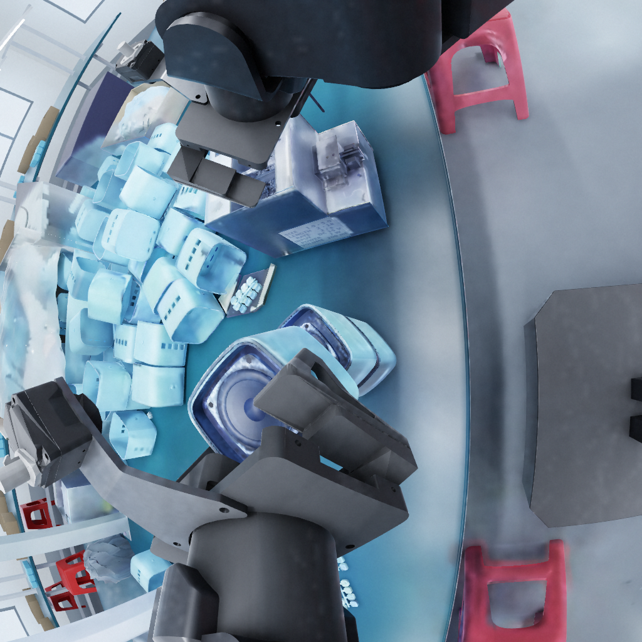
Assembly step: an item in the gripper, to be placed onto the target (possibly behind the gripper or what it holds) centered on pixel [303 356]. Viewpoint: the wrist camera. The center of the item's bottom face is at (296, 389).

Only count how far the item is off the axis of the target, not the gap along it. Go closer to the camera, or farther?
Farther.

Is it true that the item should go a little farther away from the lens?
Yes

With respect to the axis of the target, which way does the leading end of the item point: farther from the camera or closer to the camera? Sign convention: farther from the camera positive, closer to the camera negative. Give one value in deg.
8

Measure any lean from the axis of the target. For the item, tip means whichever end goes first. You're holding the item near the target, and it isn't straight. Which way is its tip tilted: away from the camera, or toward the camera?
away
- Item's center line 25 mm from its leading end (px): (281, 399)
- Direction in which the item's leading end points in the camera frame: [0.31, -0.08, 0.95]
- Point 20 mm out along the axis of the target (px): (290, 355)
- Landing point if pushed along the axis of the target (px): (324, 385)
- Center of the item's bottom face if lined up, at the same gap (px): (272, 354)
